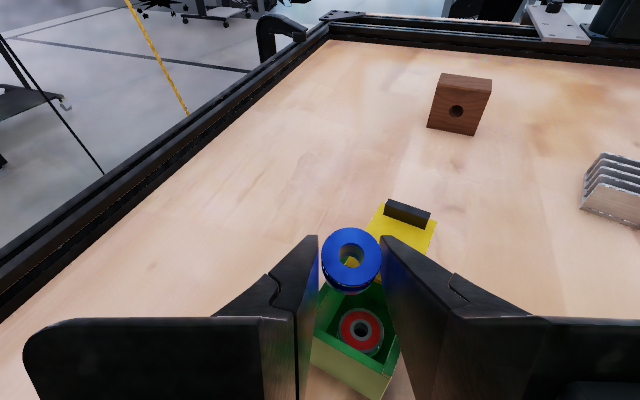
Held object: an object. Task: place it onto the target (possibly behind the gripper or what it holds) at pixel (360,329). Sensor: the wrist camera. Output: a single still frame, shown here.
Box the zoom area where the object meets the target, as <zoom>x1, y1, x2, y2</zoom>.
<zoom>230, 180, 440, 390</zoom>
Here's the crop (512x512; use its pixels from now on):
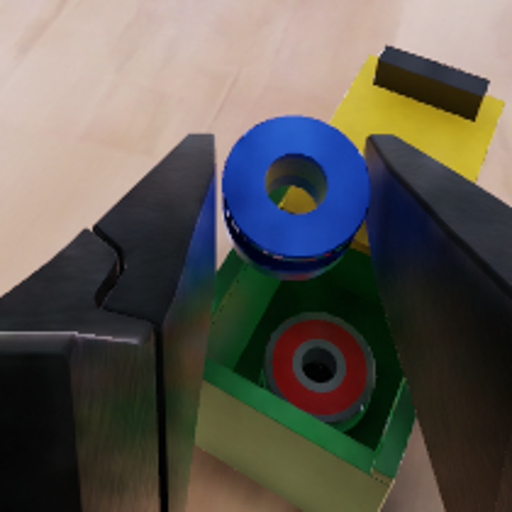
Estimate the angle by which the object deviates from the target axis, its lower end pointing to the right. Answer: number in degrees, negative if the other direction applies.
-3
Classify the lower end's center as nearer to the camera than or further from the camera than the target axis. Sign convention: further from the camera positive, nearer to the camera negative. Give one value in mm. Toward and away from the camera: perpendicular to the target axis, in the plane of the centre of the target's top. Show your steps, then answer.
Lower end at (289, 212), target at (319, 364)
Gap along the axis ≈ 29.9 mm
Pushed straight on, it lands at (280, 306)
Its miss has a component of 49.7 px further from the camera
Scale that way ≈ 5.56 px/mm
Offset = 49.7 / 5.56 = 8.9 mm
So: 8.9
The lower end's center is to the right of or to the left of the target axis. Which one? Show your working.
Lower end at (289, 212), target at (319, 364)
Gap along the axis ≈ 29.9 mm
Pushed straight on, it lands at (280, 306)
Its miss has a component of 45.7 px to the left
Scale that way ≈ 5.83 px/mm
Offset = 45.7 / 5.83 = 7.8 mm
So: Left
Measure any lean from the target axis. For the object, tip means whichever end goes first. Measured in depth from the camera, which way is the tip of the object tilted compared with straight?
Away from the camera
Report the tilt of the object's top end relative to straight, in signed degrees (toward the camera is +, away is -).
+17°
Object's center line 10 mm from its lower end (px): (294, 192)
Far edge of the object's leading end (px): (299, 151)
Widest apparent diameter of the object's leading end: 135 px
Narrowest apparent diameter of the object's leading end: 128 px
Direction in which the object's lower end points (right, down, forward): [0.02, 0.49, 0.87]
